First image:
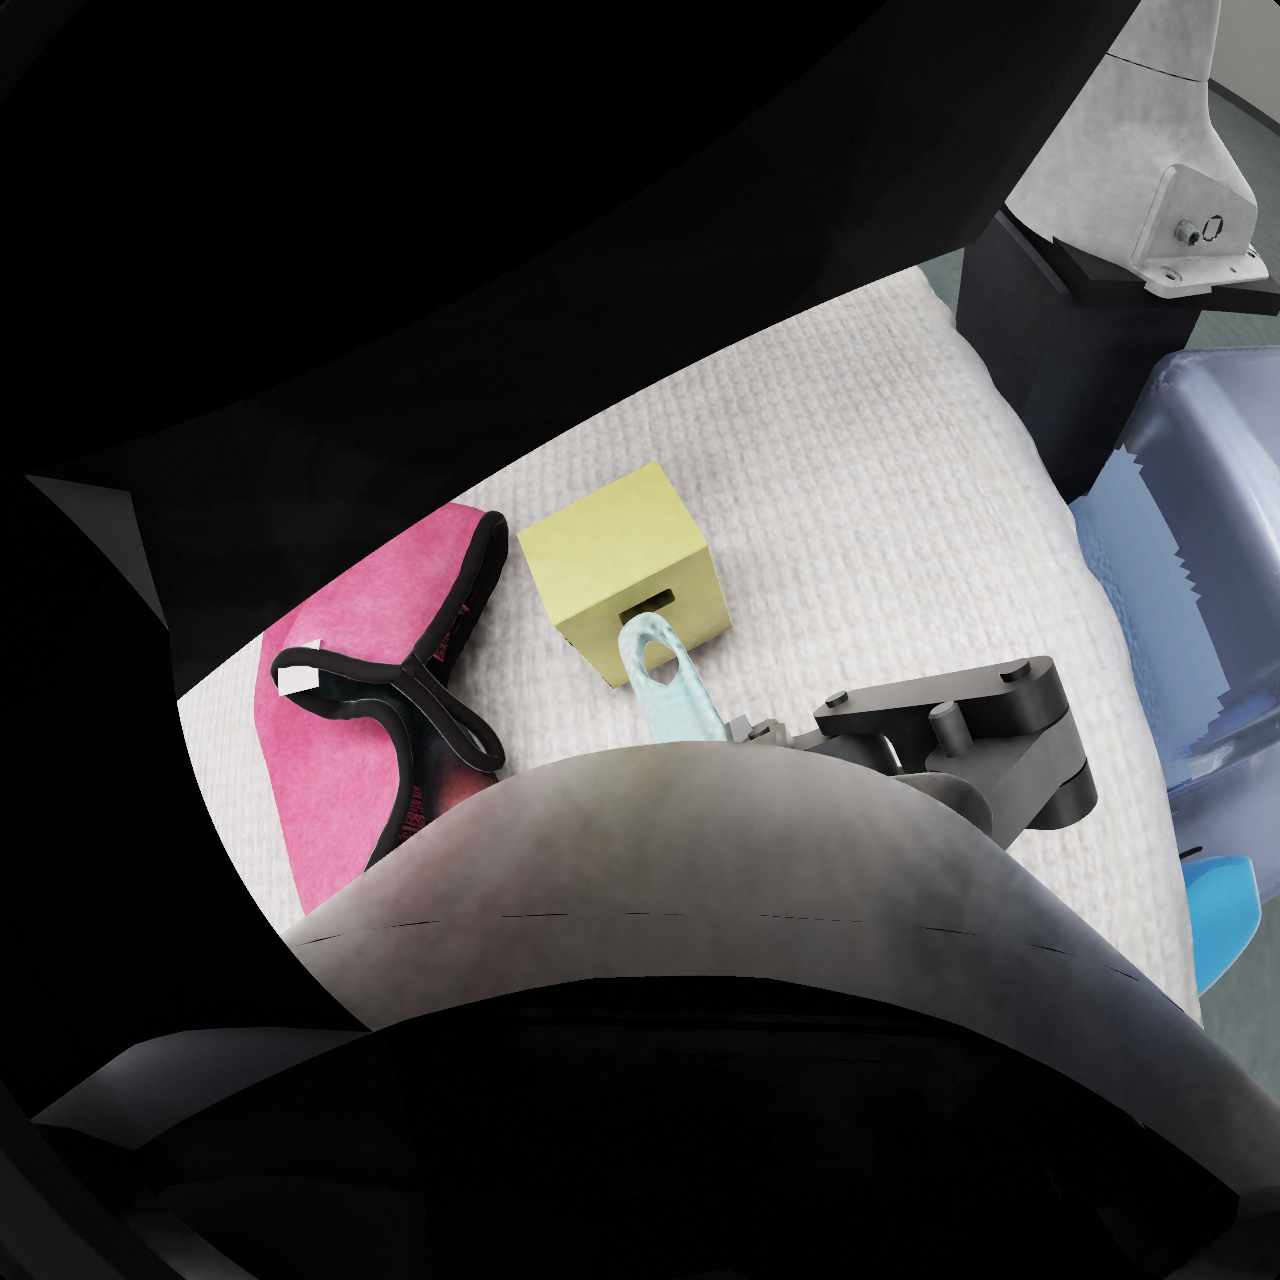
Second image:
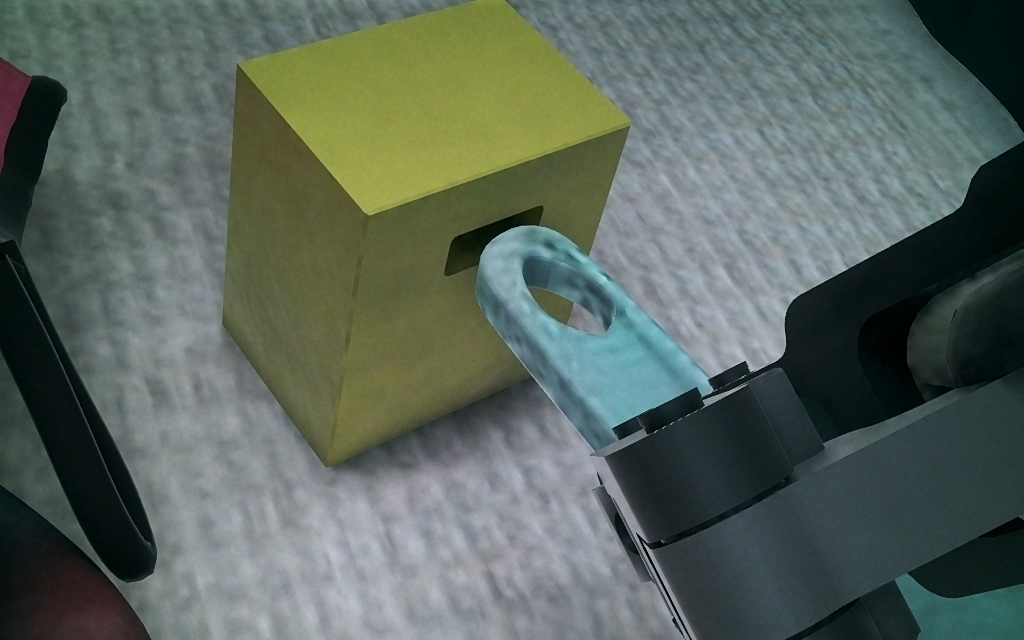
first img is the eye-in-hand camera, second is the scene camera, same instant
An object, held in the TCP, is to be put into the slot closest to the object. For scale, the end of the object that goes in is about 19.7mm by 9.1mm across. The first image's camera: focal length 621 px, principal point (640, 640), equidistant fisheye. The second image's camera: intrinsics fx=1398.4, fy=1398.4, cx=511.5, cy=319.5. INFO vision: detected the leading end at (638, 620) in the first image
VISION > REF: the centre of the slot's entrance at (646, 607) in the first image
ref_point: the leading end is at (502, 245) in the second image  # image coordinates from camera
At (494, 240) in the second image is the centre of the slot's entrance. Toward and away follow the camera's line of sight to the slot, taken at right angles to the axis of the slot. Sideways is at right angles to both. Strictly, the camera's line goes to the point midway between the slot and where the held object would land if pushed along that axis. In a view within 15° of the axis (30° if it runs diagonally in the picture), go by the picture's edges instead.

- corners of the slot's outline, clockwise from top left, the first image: (616, 615), (670, 587), (676, 600), (624, 627)
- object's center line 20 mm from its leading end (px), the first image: (662, 670)
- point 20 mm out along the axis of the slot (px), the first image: (670, 655)
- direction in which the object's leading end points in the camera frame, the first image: [-0.37, -0.81, 0.46]
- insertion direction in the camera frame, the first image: [-0.39, -0.81, 0.45]
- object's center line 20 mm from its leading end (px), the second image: (572, 323)
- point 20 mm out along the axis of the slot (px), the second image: (562, 315)
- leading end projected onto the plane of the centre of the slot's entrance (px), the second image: (481, 222)
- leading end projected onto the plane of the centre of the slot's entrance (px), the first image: (631, 605)

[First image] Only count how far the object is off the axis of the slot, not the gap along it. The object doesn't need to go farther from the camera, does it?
Yes, it does.

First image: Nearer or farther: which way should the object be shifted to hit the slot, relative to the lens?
Farther

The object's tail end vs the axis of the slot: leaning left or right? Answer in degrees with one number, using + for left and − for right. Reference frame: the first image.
0.8

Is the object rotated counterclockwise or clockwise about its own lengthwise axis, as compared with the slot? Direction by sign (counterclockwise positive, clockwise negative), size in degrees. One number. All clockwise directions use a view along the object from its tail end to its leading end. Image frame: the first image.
3.5

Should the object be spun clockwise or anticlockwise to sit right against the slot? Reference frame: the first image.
clockwise
